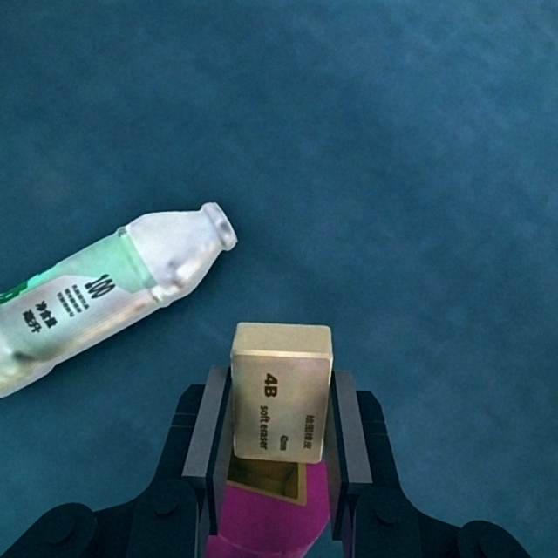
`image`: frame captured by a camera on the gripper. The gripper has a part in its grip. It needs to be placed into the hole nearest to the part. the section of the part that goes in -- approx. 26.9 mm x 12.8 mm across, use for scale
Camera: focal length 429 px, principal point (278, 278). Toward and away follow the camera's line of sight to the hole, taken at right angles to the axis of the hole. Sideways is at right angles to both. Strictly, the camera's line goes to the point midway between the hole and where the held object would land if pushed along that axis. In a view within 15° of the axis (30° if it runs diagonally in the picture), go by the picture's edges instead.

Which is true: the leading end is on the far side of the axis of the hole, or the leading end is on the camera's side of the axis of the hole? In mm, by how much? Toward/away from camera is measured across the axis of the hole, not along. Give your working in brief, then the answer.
Leading end at (278, 445), hole at (259, 469)
Gap along the axis ≈ 18.9 mm
Pushed straight in, it lands at (259, 481)
Its miss has a component of 10.4 px towards the camera
Scale that way ≈ 2.41 px/mm
Offset = 10.4 / 2.41 = 4.3 mm
=> camera's side, 4.3 mm
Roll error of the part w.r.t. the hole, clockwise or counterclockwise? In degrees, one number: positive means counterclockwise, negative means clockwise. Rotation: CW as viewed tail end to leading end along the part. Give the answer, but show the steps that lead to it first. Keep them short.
Across its leading end, its midline runs from (237, 443) to (320, 448)
Matched to the hole, that would run from (237, 443) to (320, 447)
So it's rolled about 0°
=> 0
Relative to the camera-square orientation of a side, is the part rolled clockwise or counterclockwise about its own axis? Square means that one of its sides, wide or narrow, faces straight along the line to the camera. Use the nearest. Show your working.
Across its leading end, its midline runs from (237, 443) to (320, 448)
Square to the camera, that would run from (237, 445) to (320, 446)
So it's rolled about 2° clockwise
=> clockwise
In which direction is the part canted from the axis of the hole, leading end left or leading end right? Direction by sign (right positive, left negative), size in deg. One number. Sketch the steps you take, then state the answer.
Leading end at (278, 445)
30 mm back along its center line: (280, 375)
If it were straight, that would be at (315, 379)
The difference has a component of 33.0 px left
At about 3.52 px/mm, that's 33.0 / 3.52 = 9.4 mm
Its tail end leans asin(9.4 / 30) = 18° that way, so its leading end points right
=> 18
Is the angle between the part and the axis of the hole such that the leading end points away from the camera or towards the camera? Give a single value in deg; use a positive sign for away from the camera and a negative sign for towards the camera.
9
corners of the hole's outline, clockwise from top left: (223, 440), (298, 462), (298, 500), (216, 476)
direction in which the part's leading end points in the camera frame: [-0.01, 0.86, 0.51]
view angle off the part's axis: 38 degrees
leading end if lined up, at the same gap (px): (279, 434)
